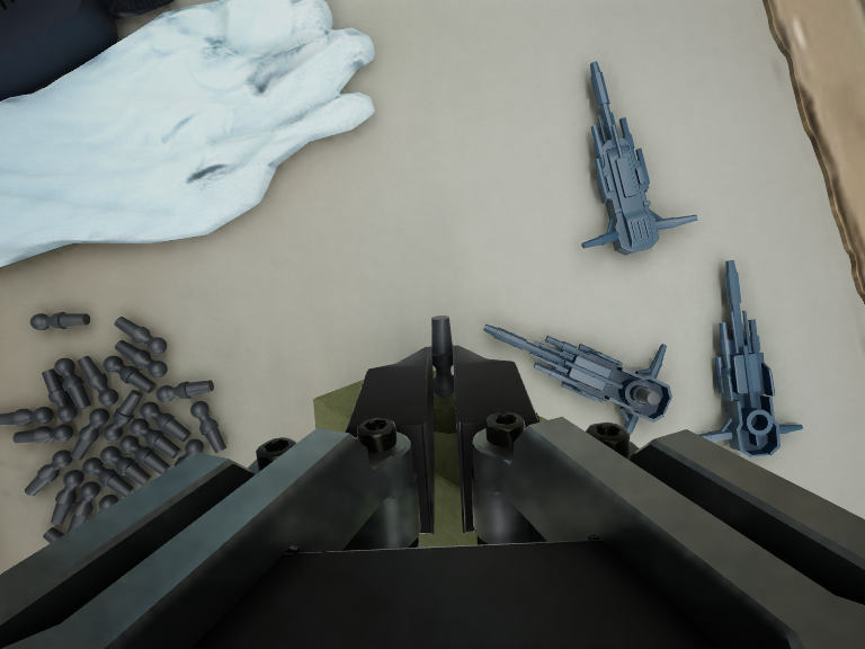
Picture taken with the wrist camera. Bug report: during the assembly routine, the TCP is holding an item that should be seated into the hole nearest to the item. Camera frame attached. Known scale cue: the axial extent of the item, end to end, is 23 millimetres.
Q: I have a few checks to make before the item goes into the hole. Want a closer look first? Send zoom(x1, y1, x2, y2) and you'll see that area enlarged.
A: zoom(330, 290, 520, 480)
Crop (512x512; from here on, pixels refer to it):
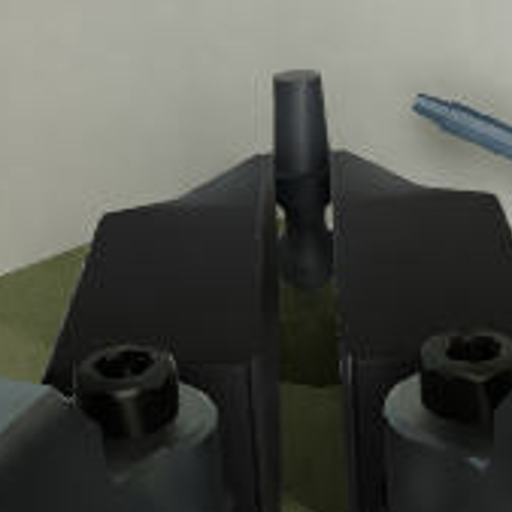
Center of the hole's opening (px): [318, 350]
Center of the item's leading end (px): [309, 288]
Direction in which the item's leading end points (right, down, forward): [0.06, 0.96, 0.27]
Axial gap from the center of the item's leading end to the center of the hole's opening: 2 mm
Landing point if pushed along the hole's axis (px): [309, 302]
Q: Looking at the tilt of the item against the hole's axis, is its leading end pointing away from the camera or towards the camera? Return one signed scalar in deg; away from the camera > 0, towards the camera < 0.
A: -4
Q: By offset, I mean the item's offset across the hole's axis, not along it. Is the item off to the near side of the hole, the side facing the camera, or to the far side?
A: far
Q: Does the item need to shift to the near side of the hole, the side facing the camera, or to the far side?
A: near
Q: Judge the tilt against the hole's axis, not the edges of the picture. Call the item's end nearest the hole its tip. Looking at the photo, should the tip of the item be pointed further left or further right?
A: It should be pointed further left.
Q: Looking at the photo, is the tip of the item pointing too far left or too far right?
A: It's pointing too far right.
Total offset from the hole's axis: 10 mm
